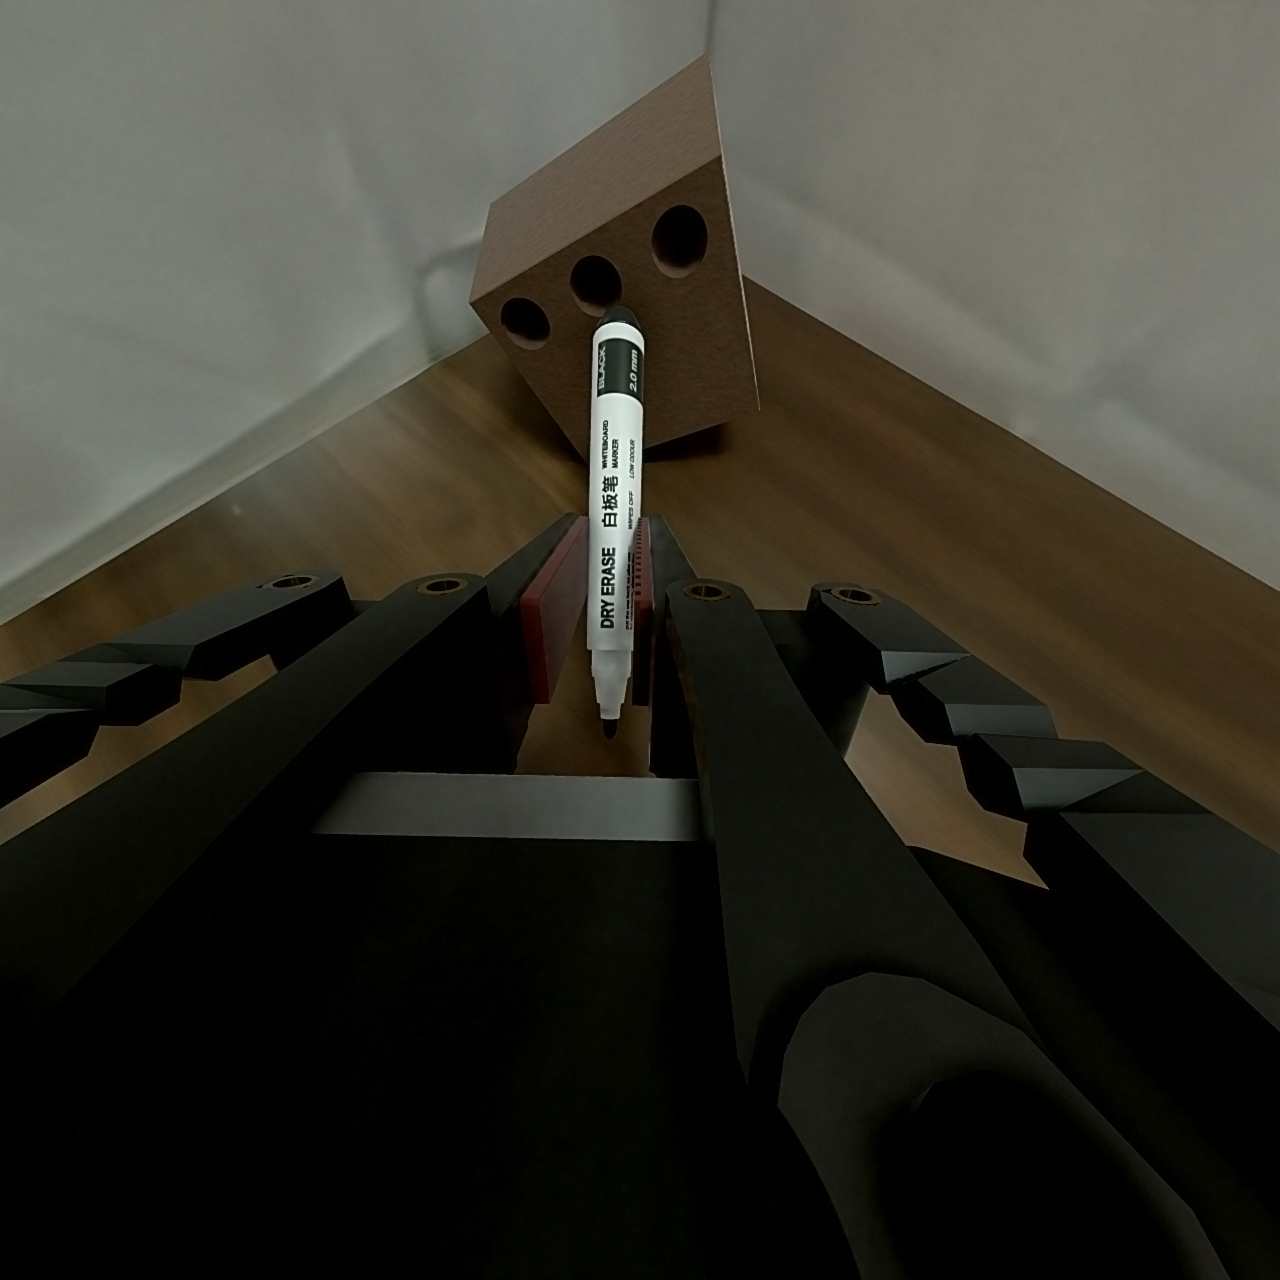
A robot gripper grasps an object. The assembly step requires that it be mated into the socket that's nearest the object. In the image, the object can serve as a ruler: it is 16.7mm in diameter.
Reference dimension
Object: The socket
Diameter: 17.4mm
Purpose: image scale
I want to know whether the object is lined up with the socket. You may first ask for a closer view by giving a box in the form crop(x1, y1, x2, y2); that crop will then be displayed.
crop(480, 200, 790, 510)
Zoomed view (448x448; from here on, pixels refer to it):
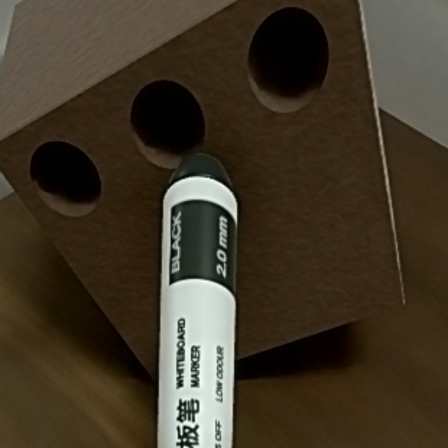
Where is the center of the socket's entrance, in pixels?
(167, 127)
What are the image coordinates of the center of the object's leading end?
(201, 171)
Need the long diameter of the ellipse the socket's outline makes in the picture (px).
89
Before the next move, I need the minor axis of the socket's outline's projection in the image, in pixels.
73
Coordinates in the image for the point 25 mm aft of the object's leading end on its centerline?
(198, 281)
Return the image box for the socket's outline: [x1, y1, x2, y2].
[130, 80, 204, 168]
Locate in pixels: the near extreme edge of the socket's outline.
(168, 80)
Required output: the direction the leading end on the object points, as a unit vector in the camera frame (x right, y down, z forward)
[0.02, -1.00, 0.00]
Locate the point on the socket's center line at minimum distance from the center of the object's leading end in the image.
(165, 169)
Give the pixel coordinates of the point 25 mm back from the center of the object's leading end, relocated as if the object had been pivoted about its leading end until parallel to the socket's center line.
(198, 251)
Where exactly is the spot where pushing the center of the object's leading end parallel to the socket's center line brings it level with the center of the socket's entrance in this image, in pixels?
(202, 129)
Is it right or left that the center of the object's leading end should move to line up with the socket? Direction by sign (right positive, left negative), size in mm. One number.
-8.1
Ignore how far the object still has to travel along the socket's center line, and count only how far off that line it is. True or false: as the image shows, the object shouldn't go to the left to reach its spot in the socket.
False
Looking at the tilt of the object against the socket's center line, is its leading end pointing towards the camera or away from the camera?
Towards
